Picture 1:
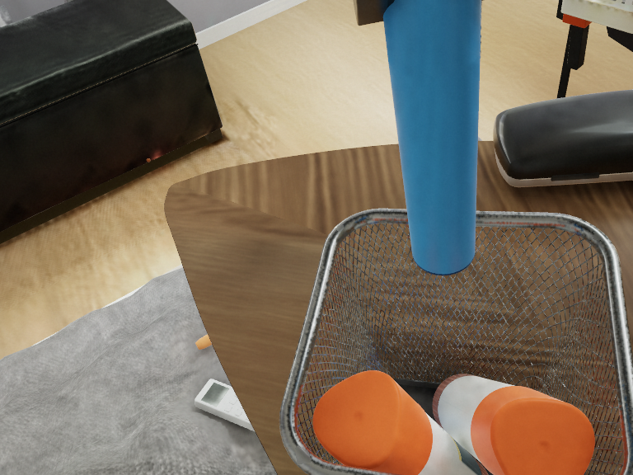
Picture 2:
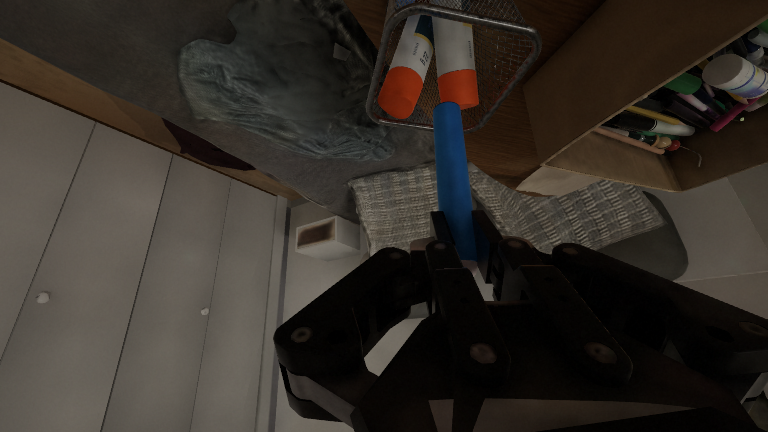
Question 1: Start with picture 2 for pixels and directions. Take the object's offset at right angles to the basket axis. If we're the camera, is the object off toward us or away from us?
toward us
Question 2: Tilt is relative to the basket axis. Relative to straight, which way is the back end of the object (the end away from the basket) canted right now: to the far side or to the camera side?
Camera side
